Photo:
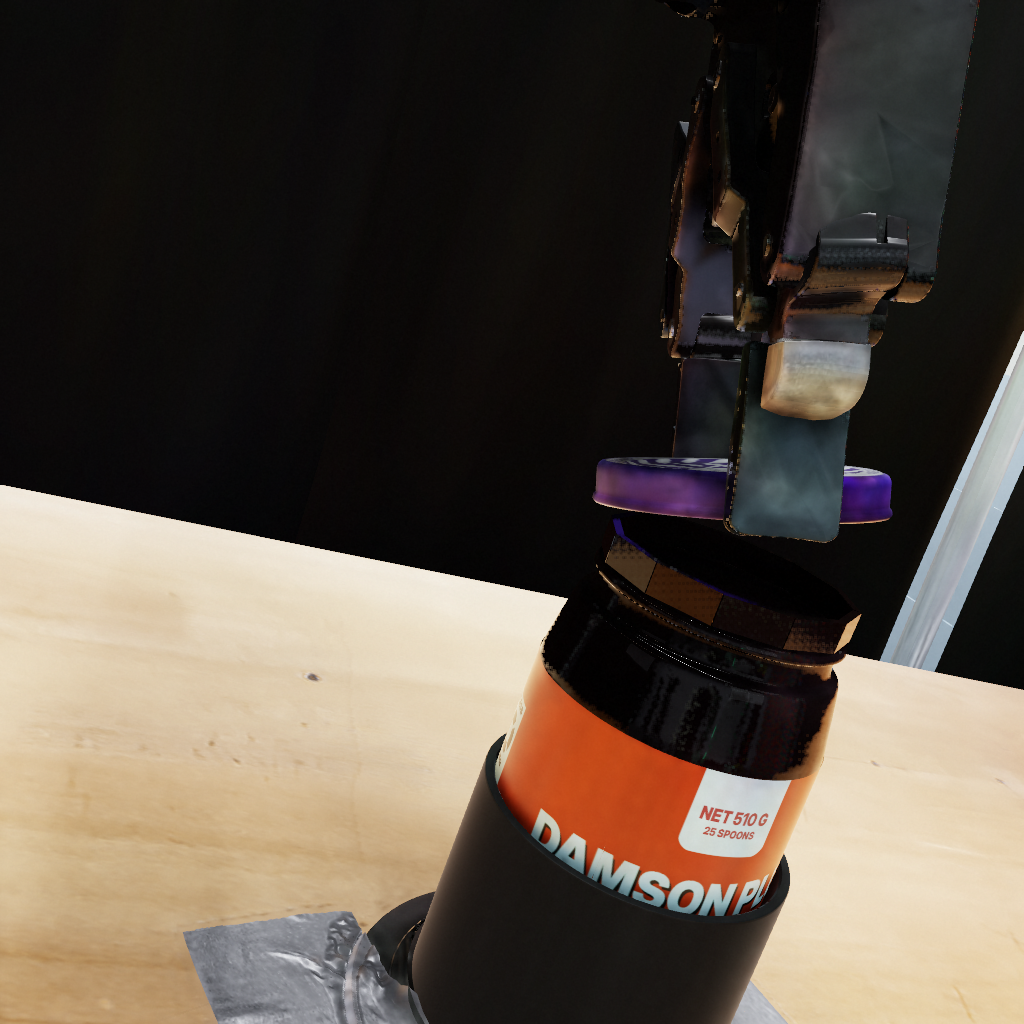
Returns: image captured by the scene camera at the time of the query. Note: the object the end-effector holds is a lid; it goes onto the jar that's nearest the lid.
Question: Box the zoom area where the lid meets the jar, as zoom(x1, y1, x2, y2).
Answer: zoom(524, 260, 1024, 760)
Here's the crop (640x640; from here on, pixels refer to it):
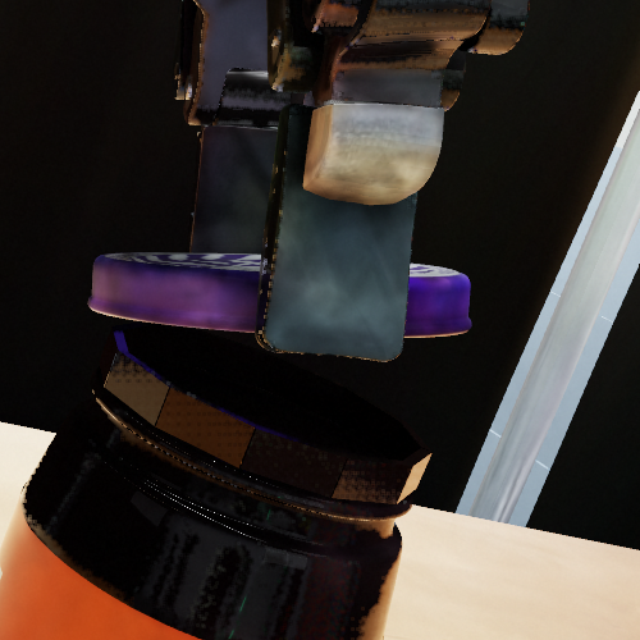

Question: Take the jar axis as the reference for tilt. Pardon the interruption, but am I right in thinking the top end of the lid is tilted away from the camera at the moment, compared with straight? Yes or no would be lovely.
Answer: Yes

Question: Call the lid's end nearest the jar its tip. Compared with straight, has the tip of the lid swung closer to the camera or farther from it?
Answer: closer

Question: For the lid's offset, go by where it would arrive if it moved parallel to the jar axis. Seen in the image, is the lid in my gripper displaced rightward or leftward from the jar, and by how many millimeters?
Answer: Leftward, 3.8 mm

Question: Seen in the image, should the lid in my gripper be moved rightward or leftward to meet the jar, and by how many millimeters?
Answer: Rightward, 3.8 mm

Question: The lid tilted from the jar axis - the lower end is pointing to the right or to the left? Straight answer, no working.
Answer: Right
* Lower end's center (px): [274, 316]
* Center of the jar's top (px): [268, 387]
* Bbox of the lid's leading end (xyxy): [87, 299, 470, 338]
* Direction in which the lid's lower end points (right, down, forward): [-0.04, 0.99, 0.10]
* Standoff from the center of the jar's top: 12.2 mm
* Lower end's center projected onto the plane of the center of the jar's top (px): [249, 377]
